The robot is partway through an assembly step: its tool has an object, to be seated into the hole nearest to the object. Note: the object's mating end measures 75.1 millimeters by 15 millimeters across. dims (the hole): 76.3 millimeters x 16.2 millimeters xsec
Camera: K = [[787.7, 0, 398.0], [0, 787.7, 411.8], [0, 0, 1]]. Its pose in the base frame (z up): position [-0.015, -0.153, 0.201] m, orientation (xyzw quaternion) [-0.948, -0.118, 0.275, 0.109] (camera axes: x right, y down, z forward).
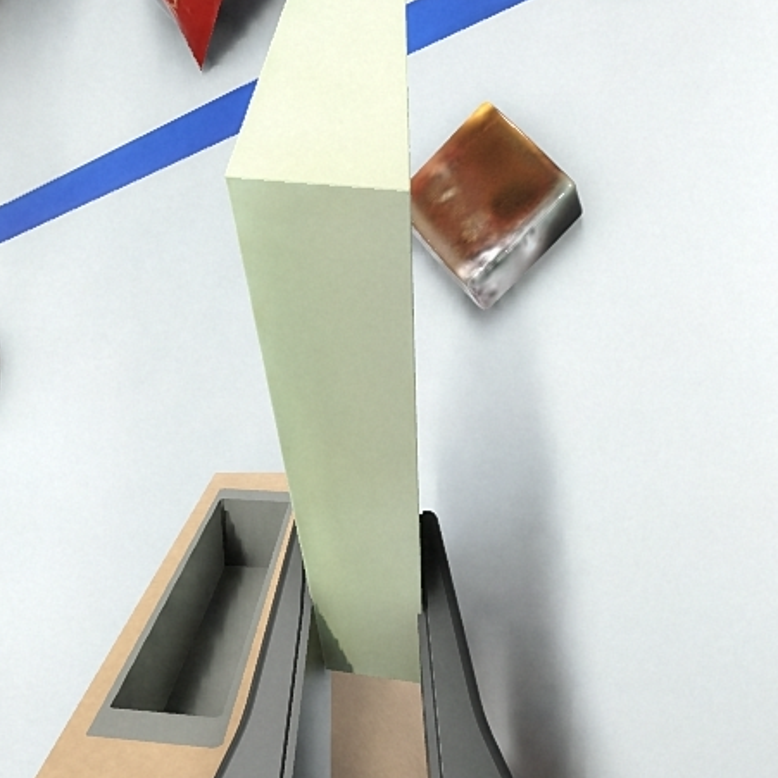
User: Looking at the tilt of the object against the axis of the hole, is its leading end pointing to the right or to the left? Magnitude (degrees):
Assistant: right, 3°
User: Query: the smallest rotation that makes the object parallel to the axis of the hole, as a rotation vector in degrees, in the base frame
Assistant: [-21, -8, 13]
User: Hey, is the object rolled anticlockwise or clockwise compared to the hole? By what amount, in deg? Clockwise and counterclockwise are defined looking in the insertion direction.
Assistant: 0°
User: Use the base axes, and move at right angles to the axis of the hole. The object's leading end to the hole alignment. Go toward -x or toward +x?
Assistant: -x
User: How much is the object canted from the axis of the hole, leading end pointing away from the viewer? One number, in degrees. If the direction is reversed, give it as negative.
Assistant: 26
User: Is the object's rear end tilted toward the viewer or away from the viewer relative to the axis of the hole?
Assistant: toward
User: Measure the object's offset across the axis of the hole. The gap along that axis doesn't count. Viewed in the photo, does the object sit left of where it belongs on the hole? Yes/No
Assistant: No
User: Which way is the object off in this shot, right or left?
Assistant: It's off to the right.
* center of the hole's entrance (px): (220,580)
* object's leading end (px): (378,489)
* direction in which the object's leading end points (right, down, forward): [0.00, 0.74, 0.68]
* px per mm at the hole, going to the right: 5.6
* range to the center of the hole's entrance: 15.2 cm
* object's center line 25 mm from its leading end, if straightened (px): (376,353)
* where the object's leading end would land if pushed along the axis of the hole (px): (379,576)
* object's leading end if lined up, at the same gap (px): (213,493)
